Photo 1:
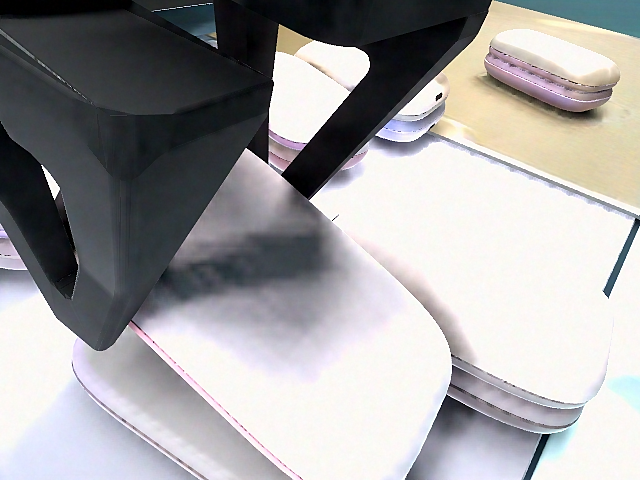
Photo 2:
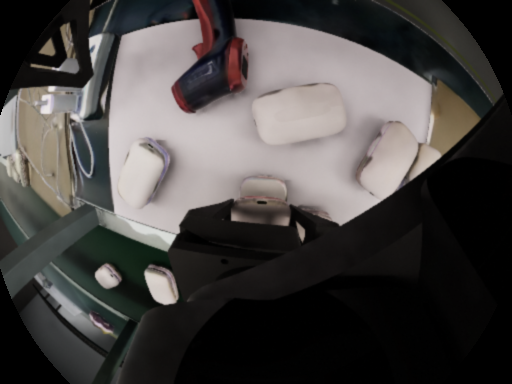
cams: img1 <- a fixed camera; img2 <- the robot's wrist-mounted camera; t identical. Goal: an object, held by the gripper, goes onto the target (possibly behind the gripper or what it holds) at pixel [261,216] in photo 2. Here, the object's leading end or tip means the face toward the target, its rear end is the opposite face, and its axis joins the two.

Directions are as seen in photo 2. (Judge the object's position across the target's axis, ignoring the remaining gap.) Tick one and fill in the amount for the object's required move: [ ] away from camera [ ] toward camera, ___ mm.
Toward camera, 0.7 mm
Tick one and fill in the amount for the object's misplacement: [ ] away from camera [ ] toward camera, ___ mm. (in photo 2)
Away from camera, 0.7 mm
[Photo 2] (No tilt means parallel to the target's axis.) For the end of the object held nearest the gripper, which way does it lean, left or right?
right
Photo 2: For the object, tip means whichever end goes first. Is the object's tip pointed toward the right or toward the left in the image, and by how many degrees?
Toward the left, 2°
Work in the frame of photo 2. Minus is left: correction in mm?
0.7 mm
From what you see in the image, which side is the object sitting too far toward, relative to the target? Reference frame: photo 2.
The left
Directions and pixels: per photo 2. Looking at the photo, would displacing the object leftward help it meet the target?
No
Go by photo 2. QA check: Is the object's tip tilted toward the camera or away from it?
The tip is tilted 22° toward the camera.
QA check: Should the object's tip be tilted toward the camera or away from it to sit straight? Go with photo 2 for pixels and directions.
The tip should be tilted 22° away from the camera.
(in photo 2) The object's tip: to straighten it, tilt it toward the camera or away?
Away, by 22°.
